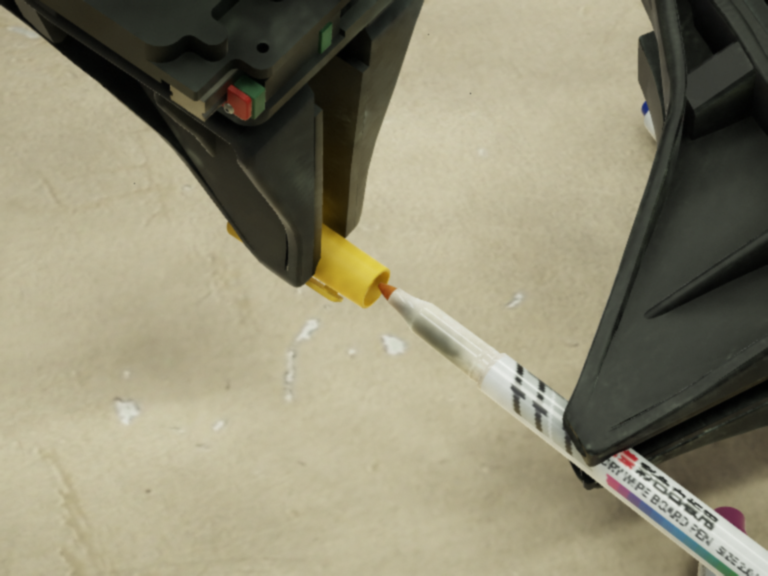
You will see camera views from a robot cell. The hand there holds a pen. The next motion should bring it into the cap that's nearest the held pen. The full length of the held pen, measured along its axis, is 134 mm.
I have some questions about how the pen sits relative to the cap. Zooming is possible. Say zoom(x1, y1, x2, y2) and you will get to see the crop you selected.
zoom(340, 250, 500, 410)
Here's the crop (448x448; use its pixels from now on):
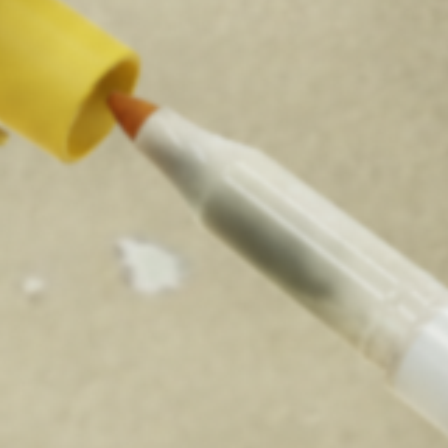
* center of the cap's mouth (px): (101, 108)
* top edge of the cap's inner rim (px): (133, 60)
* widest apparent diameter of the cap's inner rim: 113 px
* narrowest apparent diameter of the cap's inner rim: 36 px
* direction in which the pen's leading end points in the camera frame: [-0.74, -0.57, 0.35]
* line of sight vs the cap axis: 71.6°
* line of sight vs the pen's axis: 69.4°

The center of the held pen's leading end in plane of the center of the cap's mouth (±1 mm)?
yes
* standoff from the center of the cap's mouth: 0 mm
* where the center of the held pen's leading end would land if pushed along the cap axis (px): (105, 93)

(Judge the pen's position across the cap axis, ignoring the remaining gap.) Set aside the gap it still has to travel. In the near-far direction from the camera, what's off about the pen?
It's too near the camera.

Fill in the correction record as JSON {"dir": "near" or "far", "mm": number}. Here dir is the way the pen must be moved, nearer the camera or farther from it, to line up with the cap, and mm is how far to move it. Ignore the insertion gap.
{"dir": "far", "mm": 1}

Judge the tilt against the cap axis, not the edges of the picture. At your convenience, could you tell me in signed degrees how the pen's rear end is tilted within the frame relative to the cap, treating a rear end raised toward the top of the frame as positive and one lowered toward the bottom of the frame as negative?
-3.5°

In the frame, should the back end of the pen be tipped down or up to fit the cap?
up

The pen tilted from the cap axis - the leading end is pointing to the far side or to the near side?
far side

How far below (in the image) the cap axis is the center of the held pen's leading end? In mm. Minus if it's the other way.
-1
